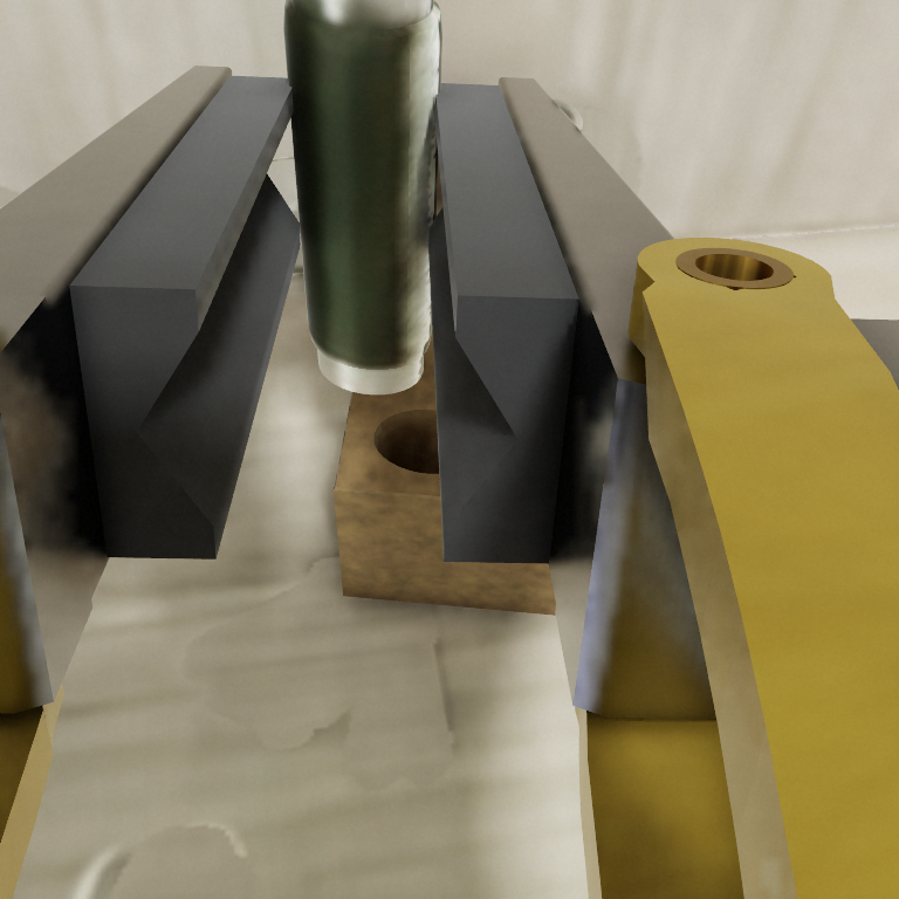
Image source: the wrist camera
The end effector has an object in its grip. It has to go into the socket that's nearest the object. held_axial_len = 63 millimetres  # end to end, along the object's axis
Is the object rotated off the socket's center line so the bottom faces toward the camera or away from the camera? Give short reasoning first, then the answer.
If it were straight, the object would be seen about 42° from end-on
It's seen about 45° from end-on
Its rear end leans 45 - 42 = 3° away from the camera, so its bottom points toward the camera
Answer: Toward
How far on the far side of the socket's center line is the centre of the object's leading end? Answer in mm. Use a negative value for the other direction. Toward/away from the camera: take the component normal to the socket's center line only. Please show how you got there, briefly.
Bottom at (371, 365), socket at (427, 440)
Gap along the axis ≈ 25.7 mm
Pushed straight in, it lands at (374, 471)
Its miss has a component of 30.5 px toward the camera
Scale that way ≈ 4.78 px/mm
Offset = 30.5 / 4.78 = 6.4 mm
Answer: -6.4
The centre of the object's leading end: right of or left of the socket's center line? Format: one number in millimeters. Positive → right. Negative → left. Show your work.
Bottom at (371, 365), socket at (427, 440)
Gap along the axis ≈ 25.7 mm
Pushed straight in, it lands at (374, 471)
Its miss has a component of 52.7 px left
Scale that way ≈ 6.03 px/mm
Offset = 52.7 / 6.03 = 8.7 mm
Answer: -8.7
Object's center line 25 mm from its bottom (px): (367, 226)
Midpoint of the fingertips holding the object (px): (364, 170)
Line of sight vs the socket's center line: 38°
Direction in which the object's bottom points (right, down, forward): [-0.04, 0.64, 0.76]
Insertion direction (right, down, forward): [-0.03, 0.61, 0.79]
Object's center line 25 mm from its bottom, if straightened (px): (366, 232)
